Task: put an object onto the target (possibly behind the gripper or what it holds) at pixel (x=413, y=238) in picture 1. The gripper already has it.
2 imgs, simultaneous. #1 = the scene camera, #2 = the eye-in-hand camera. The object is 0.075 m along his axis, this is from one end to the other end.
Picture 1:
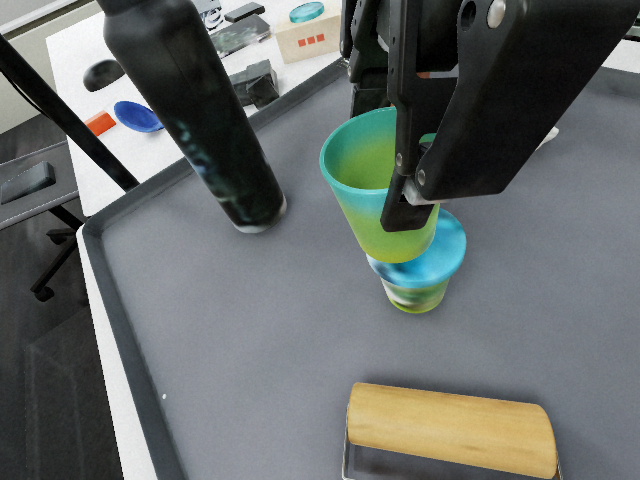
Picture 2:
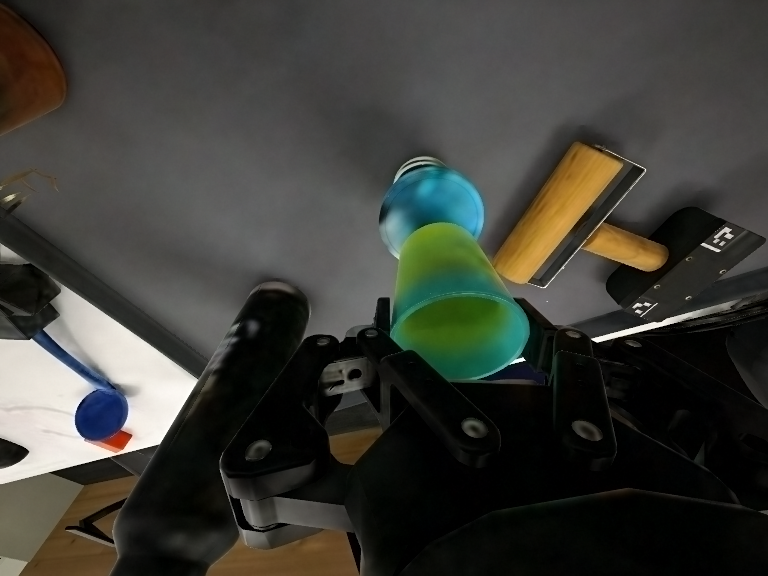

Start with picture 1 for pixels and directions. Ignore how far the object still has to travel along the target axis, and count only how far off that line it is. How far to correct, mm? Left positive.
-12.0 mm
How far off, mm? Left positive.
12.0 mm
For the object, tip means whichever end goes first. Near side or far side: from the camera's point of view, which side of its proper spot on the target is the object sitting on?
Near side
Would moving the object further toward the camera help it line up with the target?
No
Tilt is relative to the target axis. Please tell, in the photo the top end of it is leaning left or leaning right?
left
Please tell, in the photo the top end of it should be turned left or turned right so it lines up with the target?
right
